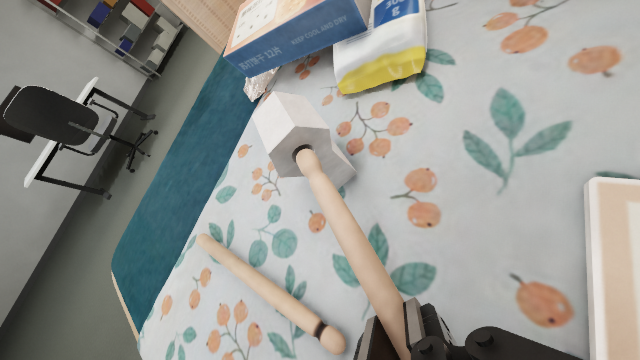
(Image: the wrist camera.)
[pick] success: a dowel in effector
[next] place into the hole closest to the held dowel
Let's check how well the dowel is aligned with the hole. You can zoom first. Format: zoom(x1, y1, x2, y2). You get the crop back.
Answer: zoom(260, 110, 360, 210)
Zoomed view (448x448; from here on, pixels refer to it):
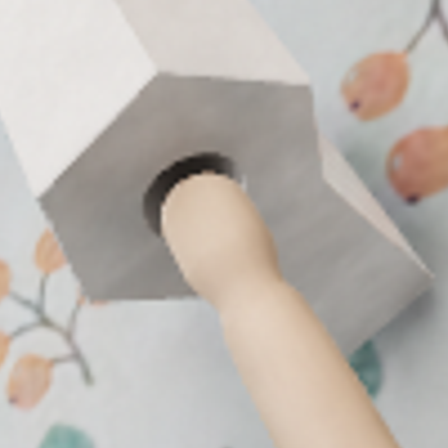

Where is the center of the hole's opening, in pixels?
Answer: (194, 198)

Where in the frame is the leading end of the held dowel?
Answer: (188, 184)

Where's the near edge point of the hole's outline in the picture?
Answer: (173, 163)

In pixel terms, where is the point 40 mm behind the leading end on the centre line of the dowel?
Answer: (305, 391)

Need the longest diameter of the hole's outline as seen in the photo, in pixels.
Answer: 111 px

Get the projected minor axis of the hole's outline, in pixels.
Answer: 78 px

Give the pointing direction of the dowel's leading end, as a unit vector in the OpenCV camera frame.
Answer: [-0.46, -0.81, 0.37]

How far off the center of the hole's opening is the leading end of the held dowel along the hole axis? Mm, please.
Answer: 4.7 mm

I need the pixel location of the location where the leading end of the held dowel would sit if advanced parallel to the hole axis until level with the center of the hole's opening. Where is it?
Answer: (178, 166)

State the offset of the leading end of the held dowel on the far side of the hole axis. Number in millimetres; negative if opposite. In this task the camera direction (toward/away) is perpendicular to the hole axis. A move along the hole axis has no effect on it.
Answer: -8.3

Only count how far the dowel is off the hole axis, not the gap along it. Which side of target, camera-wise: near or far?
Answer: Near.

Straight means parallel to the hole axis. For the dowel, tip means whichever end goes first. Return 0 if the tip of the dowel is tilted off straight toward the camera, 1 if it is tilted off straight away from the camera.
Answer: 0

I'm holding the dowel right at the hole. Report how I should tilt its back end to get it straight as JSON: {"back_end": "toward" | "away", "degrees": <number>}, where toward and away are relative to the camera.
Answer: {"back_end": "toward", "degrees": 15}
